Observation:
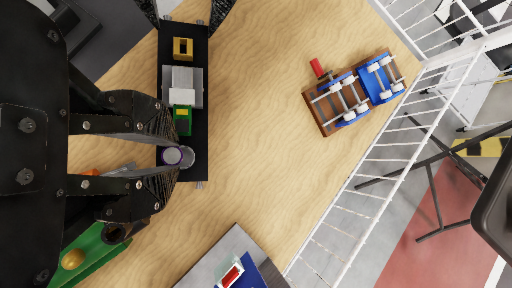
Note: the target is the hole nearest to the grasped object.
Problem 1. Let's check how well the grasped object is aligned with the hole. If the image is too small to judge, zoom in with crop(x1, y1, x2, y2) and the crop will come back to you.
crop(110, 100, 210, 200)
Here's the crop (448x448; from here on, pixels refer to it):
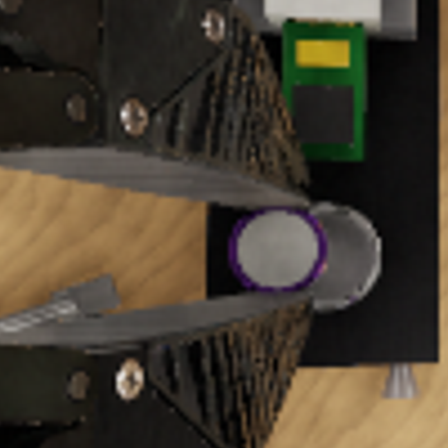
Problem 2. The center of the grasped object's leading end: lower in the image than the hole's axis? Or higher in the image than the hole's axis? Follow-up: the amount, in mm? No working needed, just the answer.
higher, 1.4 mm
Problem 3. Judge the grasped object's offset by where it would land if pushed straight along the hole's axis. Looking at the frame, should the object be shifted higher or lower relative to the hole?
Lower
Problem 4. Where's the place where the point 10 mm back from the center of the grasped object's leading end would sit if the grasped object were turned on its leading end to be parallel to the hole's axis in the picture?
(277,250)
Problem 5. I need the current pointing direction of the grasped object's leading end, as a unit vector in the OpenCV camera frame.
[-0.27, 0.06, 0.96]
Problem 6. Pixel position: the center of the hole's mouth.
(324,256)
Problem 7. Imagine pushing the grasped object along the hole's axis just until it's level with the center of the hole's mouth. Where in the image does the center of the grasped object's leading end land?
(285,249)
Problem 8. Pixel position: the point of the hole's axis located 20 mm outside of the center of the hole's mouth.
(318,257)
